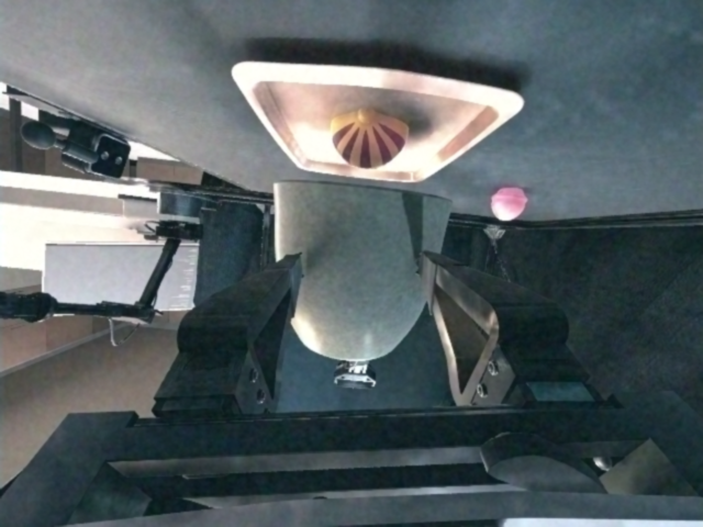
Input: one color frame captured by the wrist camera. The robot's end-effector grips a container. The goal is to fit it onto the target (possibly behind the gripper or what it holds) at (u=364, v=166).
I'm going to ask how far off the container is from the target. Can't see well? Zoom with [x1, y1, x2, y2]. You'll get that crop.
[240, 10, 530, 300]
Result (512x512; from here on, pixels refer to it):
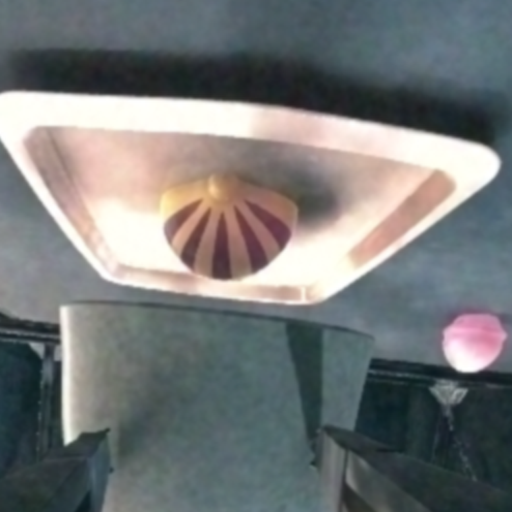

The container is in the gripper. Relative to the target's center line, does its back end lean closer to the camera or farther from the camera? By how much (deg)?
Farther, 4°

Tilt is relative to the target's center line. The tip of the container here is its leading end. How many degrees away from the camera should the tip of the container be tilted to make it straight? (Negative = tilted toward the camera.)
4°

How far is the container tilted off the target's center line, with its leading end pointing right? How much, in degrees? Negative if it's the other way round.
0

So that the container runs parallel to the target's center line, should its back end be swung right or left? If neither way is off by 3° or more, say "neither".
neither

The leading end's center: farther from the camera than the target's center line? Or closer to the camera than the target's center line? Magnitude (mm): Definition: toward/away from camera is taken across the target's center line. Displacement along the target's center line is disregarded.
Can't tell exactly from this view: somewhere between 14 mm closer and 0 mm. I'd look again from closer, or from another side.
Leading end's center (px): (216, 323)
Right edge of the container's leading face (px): (368, 338)
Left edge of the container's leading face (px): (66, 308)
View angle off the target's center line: 76°
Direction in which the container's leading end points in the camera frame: [0.10, -0.98, -0.18]
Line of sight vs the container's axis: 86°
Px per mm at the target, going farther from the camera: 0.6

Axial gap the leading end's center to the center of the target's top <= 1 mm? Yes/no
No
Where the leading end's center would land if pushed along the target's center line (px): (222, 271)
